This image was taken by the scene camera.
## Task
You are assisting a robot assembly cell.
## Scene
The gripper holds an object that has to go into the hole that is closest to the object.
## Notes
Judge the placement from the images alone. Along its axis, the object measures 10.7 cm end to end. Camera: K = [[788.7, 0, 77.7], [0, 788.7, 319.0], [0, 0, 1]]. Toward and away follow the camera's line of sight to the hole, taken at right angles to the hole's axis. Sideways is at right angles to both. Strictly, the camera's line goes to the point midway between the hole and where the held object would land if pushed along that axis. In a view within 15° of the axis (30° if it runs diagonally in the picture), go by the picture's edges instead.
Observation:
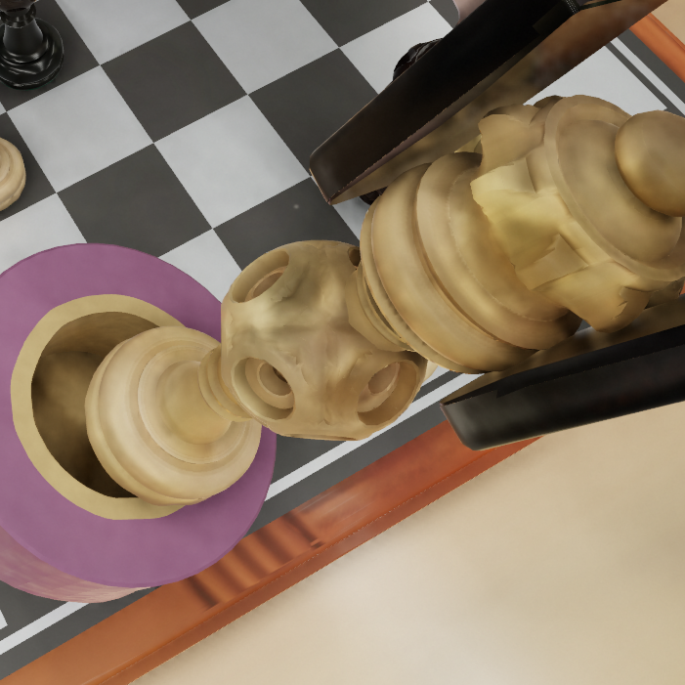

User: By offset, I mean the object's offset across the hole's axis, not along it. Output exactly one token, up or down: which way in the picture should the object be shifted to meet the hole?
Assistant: up

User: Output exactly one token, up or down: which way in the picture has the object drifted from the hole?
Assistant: down

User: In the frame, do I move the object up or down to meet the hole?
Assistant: up

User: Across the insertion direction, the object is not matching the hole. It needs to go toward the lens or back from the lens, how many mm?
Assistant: Toward the lens, 4.2 mm.
